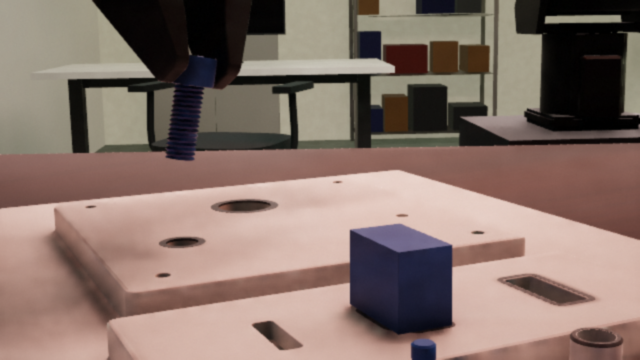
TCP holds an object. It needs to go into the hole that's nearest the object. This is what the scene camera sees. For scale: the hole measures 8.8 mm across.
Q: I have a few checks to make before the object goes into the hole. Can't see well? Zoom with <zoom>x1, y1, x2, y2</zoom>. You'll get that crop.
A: <zoom>0, 0, 270, 270</zoom>
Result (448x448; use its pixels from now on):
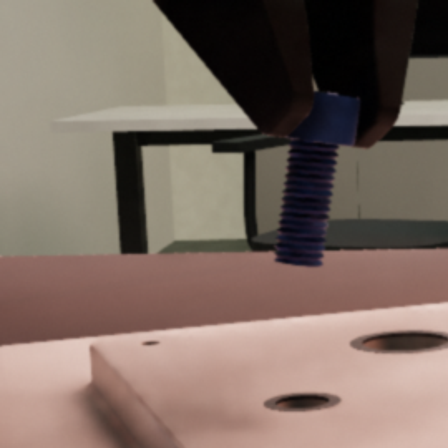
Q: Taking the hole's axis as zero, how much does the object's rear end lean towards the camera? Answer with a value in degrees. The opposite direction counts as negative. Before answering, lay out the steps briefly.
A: If it were straight, the object would be seen about 81° from end-on
It's seen about 84° from end-on
Its rear end leans 84 - 81 = 3° farther from the camera, so its leading end points closer to the camera
Final answer: -3
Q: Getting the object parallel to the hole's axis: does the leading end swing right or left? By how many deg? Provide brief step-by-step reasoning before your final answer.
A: Leading end at [297, 263]
20 mm back along its center line: [313, 140]
If it were straight, that would be at [292, 139]
The difference has a component of 21.2 px right
At about 6.3 px/mm, that's 21.2 / 6.3 = 3.4 mm
Its rear end leans asin(3.4 / 20) = 10° that way, so its leading end points left
Final answer: right, 10°
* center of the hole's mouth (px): [302, 401]
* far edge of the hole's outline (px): [302, 395]
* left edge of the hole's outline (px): [275, 403]
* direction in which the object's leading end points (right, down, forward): [-0.14, 0.98, 0.10]
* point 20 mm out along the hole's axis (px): [297, 282]
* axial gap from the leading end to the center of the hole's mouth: 23.2 mm
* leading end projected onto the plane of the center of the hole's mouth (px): [304, 401]
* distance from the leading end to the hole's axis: 0.4 mm
